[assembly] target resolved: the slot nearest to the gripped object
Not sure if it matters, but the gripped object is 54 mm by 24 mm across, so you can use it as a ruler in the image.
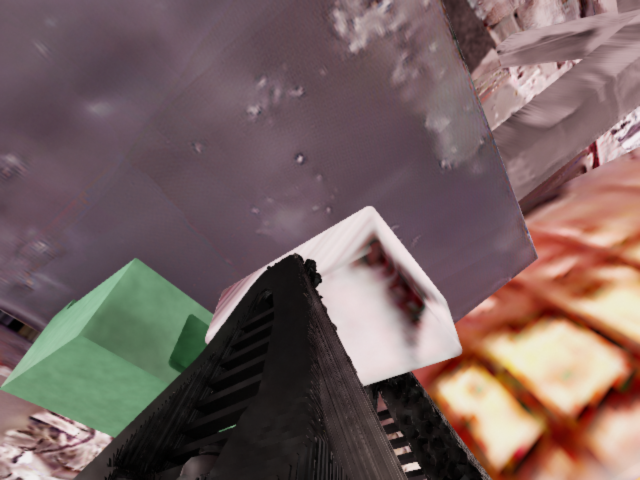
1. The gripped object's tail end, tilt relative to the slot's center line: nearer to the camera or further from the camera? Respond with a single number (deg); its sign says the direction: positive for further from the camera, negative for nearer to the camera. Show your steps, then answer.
Leading end at (263, 349)
50 mm back along its center line: (370, 302)
If it were straight, that would be at (371, 299)
The difference has a component of 2.2 px nearer to the camera
At about 0.94 px/mm, that's 2.2 / 0.94 = 2.3 mm
Its tail end leans asin(2.3 / 50) = 3° that way, so its leading end points further from the camera
Answer: -3

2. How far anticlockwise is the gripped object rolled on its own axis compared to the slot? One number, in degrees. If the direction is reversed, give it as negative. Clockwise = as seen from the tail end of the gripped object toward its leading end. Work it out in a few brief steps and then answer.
Across its leading end, its midline runs from (257, 378) to (268, 325)
Matched to the slot, that would run from (257, 378) to (269, 325)
So it's rolled about 1° anticlockwise
Answer: 1

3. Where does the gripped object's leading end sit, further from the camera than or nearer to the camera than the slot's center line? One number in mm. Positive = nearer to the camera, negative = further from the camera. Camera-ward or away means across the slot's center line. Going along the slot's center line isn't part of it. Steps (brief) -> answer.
Leading end at (263, 349), slot at (226, 367)
Gap along the axis ≈ 37.1 mm
Pushed straight in, it lands at (201, 379)
Its miss has a component of 27.8 px nearer to the camera
Scale that way ≈ 1.72 px/mm
Offset = 27.8 / 1.72 = 16.2 mm
Answer: 16.2
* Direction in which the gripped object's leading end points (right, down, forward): [-0.79, 0.45, 0.41]
